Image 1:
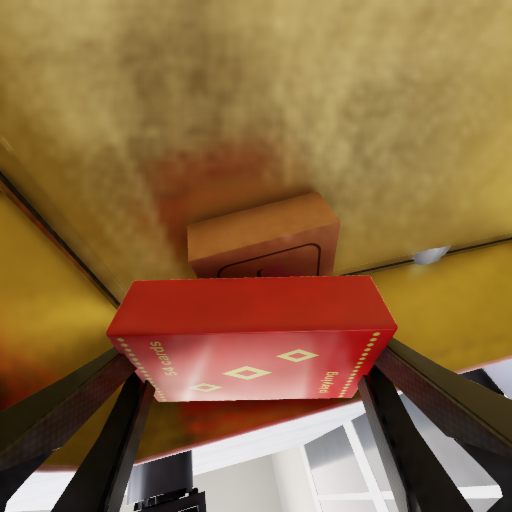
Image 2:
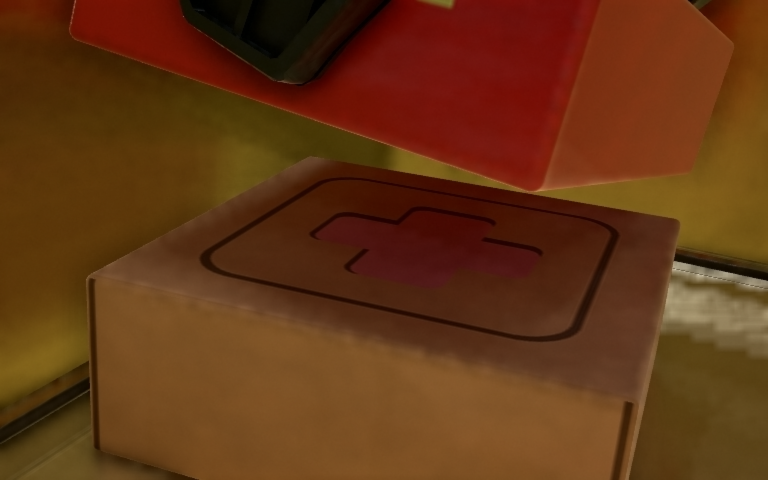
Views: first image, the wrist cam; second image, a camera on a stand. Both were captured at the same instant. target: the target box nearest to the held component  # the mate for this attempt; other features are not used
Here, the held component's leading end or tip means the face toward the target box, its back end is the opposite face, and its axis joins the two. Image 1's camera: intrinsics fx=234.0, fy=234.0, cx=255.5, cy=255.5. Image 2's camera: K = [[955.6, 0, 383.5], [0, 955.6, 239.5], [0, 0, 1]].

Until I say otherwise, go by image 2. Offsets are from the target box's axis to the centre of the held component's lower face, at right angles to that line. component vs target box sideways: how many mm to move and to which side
0.8 mm, left

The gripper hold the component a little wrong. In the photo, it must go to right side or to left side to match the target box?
Left side

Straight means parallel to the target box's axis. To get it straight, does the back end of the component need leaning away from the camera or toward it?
Toward the camera

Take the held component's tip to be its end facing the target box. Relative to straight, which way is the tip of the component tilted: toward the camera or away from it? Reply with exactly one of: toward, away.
toward

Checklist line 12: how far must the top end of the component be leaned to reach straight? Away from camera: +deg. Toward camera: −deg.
-8°

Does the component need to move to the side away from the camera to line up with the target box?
No

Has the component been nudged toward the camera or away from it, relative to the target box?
Away from it

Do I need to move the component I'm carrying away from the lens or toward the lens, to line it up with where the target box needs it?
I need to move it toward the lens.

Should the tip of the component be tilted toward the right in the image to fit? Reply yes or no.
yes

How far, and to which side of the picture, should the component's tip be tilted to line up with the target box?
10° to the right
